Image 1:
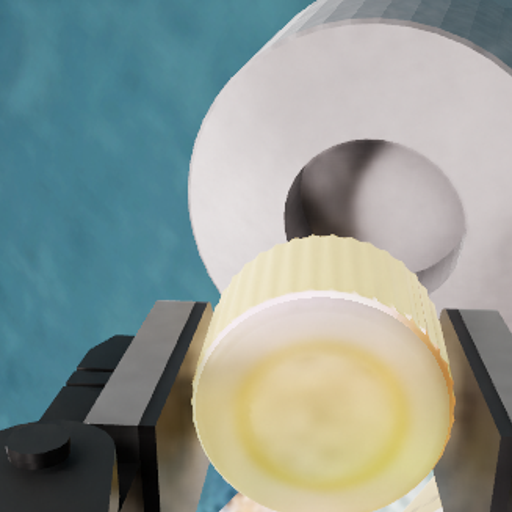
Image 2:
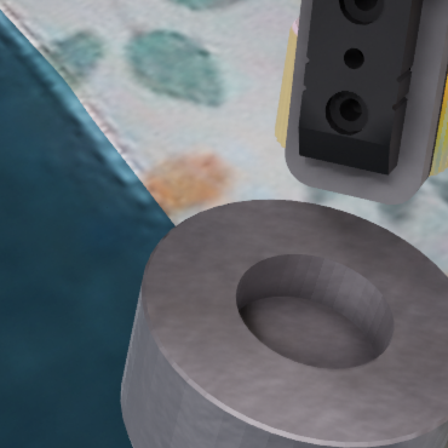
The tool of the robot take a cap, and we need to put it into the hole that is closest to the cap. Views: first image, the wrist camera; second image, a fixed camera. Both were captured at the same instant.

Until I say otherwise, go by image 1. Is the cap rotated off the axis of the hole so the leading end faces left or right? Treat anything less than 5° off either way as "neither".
Left
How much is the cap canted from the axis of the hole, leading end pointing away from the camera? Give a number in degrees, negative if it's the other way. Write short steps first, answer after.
Leading end at (324, 345)
10 mm back along its center line: (322, 379)
If it were straight, that would be at (306, 390)
The difference has a component of 14.3 px towards the camera
At about 6.23 px/mm, that's 14.3 / 6.23 = 2.3 mm
Its tail end leans asin(2.3 / 10) = 13° that way, so its leading end points away from the camera
Answer: 13
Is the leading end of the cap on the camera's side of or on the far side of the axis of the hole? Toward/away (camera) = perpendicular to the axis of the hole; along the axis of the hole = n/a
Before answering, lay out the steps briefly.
Image 1: leading end at (324, 345), hole at (372, 229)
Image 2: leading end at (362, 145), hole at (315, 308)
Let g be the gap along the axis, d the offset away from image 1's camera, and s the offset to the right in image 1
s ≈ -0.1 mm
In image 1 it looks 16.5 mm out along the axis: 0.47 g + 0.88 d = 16.5
In image 2 it looks 29.1 mm out along the axis: 0.75 g - 0.29 d + 0.59 s = 29.1
Solving: g = 38.2 mm, d = -1.7 mm
Answer: Camera's side
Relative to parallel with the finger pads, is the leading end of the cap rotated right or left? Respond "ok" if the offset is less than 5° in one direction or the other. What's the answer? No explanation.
ok
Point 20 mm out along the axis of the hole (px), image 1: (349, 288)
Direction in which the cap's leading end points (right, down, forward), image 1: [0.06, -0.45, 0.89]
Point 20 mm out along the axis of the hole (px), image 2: (343, 230)
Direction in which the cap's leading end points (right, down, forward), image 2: [-0.13, 0.86, 0.49]
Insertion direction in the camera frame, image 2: [-0.23, 0.70, 0.68]
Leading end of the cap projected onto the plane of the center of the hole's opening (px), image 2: (308, 304)
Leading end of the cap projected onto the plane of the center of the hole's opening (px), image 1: (375, 220)
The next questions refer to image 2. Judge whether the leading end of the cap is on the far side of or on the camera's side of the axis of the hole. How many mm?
0.6 mm to the far side
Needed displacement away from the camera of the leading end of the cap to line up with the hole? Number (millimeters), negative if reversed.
-0.6
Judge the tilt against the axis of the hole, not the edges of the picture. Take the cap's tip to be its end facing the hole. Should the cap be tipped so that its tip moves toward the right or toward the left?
Its tip should move toward the left.
